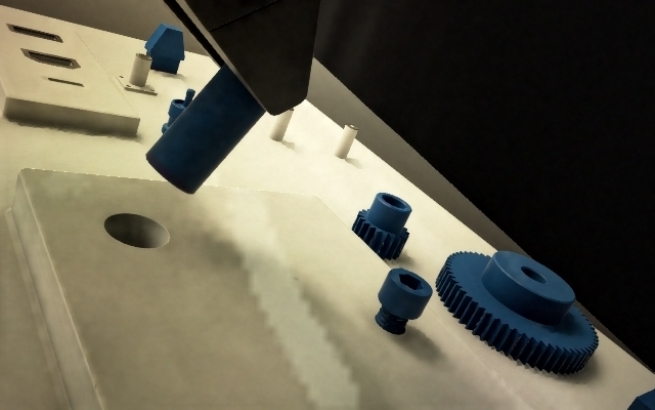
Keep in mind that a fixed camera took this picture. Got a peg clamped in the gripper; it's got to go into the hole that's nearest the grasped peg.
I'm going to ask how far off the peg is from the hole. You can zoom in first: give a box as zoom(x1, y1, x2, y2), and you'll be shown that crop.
zoom(0, 40, 290, 330)
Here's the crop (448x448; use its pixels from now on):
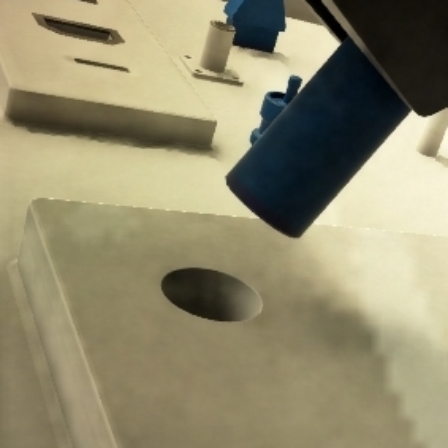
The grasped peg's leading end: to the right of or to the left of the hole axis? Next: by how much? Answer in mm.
4 mm right
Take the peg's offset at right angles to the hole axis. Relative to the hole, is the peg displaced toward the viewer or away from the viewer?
Away from the viewer
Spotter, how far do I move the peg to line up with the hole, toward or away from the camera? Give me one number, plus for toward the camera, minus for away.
+4 mm
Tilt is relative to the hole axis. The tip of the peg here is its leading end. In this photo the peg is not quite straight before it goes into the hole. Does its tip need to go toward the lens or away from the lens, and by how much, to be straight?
Away from the lens, 12.4°
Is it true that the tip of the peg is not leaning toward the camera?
No
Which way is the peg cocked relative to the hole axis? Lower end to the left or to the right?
left
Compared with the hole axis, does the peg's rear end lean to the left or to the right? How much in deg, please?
23.0 deg right
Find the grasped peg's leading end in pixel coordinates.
(261, 209)
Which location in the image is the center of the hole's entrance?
(212, 293)
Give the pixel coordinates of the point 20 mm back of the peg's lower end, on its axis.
(338, 121)
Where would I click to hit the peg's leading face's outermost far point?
(260, 198)
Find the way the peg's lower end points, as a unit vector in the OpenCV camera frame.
[-0.67, 0.74, 0.04]
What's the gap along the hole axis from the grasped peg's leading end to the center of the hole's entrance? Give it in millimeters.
16 mm
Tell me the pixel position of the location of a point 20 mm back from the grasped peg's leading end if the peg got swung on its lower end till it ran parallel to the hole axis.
(295, 101)
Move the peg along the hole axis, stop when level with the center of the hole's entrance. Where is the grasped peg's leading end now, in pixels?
(237, 287)
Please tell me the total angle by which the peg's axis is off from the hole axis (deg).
26.0
